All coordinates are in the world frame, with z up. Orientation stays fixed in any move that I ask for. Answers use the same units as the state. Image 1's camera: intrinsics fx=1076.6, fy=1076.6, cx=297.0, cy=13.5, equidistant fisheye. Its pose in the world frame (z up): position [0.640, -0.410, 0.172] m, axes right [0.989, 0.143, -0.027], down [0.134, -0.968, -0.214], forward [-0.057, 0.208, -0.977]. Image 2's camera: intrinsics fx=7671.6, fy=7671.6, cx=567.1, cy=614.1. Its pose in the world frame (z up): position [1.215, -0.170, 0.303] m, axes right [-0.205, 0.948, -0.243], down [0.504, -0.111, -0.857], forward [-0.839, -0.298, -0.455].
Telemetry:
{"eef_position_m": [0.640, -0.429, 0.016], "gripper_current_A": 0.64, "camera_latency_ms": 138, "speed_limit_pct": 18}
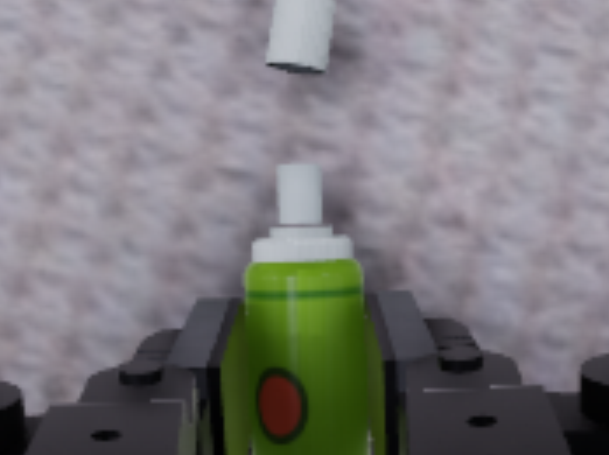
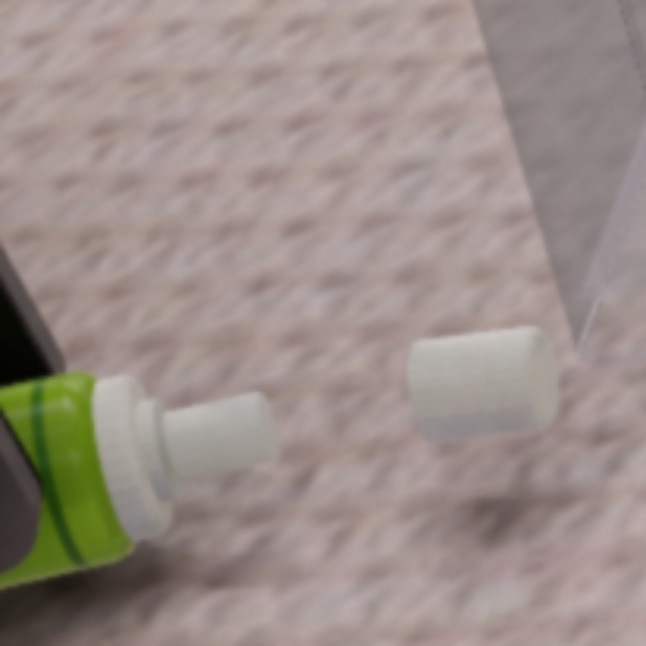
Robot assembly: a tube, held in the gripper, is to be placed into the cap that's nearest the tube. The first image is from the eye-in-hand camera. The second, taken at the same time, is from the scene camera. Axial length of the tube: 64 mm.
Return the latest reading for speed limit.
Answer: 18%
